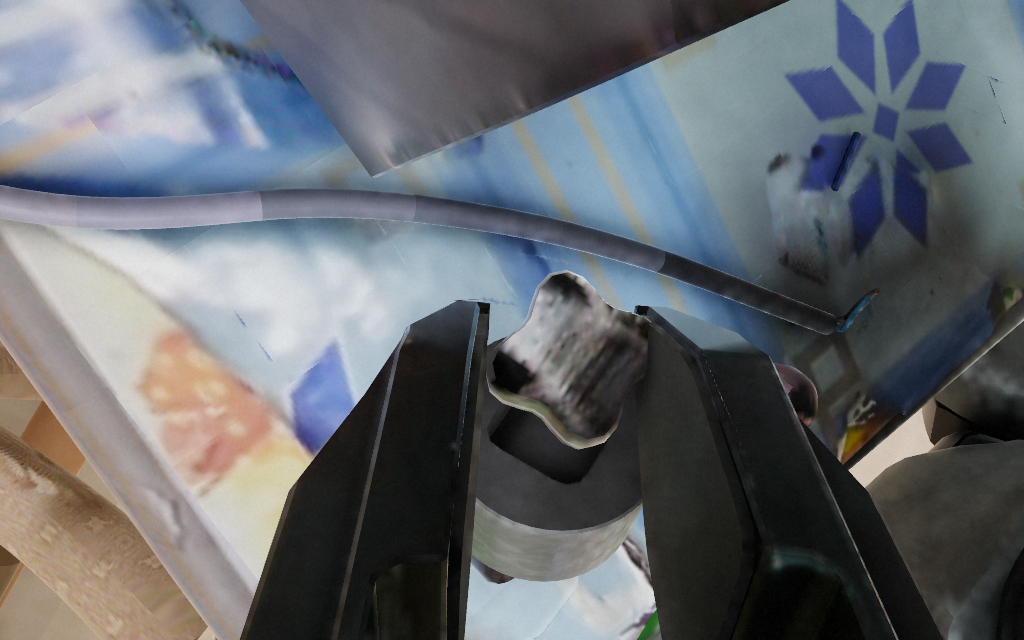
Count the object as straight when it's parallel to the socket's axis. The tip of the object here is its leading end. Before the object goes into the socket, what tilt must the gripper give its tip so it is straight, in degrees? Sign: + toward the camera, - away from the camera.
+24.9°

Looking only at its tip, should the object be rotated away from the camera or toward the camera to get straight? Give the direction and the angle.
Toward the camera, 24.9°

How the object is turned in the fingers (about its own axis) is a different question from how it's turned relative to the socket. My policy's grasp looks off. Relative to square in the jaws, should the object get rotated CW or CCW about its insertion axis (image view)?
CCW

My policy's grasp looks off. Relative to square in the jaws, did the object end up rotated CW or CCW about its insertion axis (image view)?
CW

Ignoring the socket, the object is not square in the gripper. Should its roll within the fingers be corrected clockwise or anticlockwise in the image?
Anticlockwise

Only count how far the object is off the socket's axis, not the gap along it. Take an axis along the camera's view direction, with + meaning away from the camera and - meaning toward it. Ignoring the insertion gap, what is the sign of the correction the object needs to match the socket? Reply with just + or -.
+
